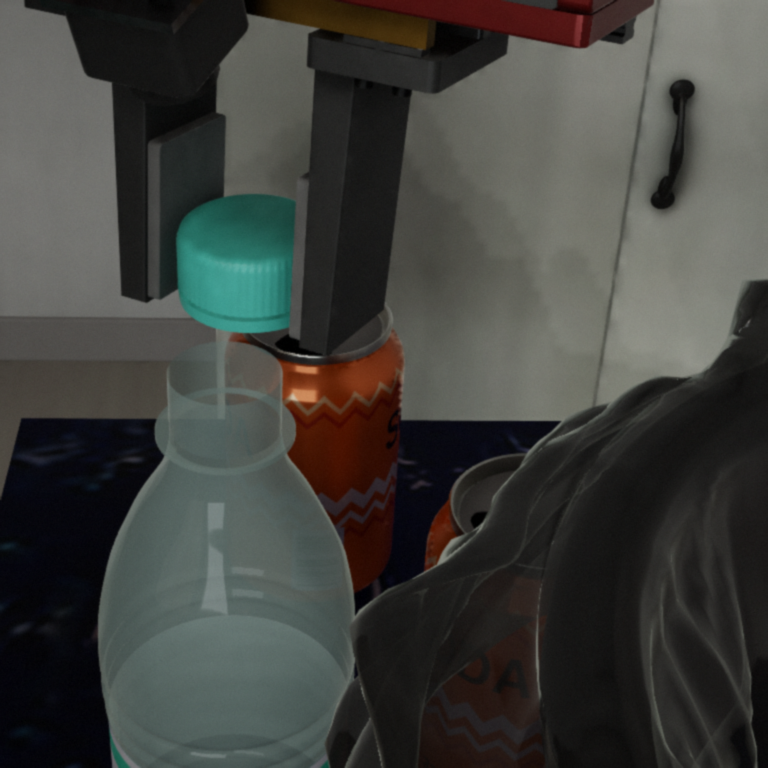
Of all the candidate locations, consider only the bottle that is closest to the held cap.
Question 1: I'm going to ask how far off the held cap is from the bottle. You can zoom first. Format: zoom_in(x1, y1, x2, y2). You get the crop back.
zoom_in(70, 160, 420, 510)
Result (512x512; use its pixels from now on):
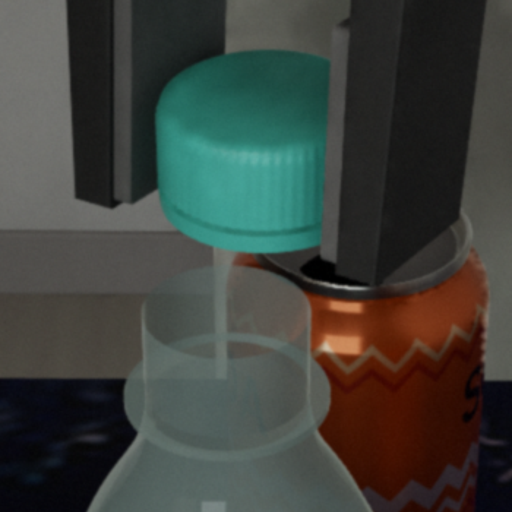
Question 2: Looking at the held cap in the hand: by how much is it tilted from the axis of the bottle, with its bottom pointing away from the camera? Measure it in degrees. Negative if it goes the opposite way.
2
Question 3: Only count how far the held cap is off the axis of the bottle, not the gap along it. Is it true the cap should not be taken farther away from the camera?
Yes
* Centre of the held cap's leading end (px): [269, 192]
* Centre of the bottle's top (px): [227, 388]
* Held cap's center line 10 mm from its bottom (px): [266, 136]
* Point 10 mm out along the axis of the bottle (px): [226, 335]
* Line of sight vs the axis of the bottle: 54°
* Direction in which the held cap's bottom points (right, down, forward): [-0.01, 0.81, 0.59]
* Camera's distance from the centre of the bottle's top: 33.0 cm
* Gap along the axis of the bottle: 28 mm
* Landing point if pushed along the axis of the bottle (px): [269, 343]
